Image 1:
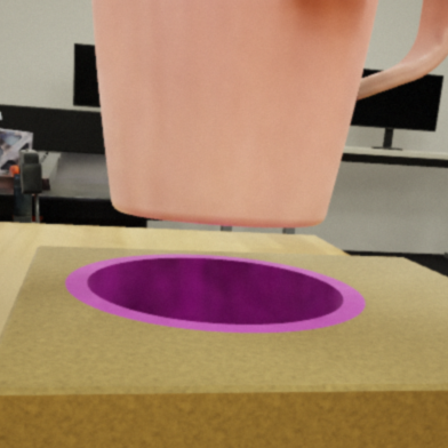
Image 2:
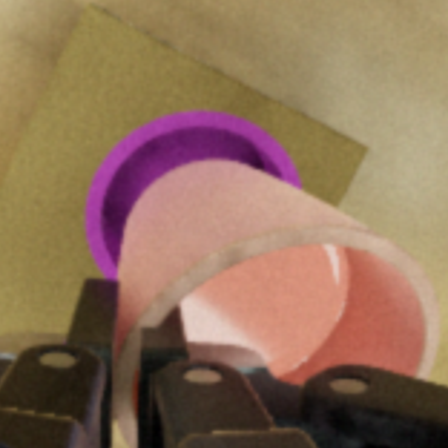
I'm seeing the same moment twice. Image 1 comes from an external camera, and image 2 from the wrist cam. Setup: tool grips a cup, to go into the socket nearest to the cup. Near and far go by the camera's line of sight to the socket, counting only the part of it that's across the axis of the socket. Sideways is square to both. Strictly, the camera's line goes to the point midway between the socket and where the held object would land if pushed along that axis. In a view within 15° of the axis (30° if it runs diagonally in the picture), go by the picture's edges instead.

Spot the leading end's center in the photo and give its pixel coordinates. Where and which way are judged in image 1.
(217, 216)
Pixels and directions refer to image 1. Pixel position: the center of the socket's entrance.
(215, 284)
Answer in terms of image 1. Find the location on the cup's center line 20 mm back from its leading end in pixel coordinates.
(224, 125)
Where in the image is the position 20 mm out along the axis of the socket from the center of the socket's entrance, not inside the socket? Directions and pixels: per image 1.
(221, 197)
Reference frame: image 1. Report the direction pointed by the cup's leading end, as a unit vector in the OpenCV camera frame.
[-0.07, 0.98, 0.17]
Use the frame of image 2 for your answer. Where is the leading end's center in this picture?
(208, 238)
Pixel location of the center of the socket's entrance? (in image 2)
(197, 219)
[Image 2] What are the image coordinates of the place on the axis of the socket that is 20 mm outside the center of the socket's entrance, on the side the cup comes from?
(209, 245)
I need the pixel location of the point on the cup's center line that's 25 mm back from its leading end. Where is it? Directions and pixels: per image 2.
(231, 280)
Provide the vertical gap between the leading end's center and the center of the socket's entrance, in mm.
15.8
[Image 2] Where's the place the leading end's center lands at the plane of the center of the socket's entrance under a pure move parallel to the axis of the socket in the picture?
(199, 218)
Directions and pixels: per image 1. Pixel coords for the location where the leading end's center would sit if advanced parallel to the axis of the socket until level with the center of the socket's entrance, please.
(212, 284)
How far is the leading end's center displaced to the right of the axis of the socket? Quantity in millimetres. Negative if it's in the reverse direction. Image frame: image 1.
-0.6
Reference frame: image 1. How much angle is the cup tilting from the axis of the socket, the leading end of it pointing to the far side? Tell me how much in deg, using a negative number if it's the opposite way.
-3
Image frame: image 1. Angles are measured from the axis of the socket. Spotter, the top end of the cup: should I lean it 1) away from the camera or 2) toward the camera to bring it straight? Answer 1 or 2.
2
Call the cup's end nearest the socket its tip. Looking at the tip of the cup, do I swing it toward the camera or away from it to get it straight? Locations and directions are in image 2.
Away
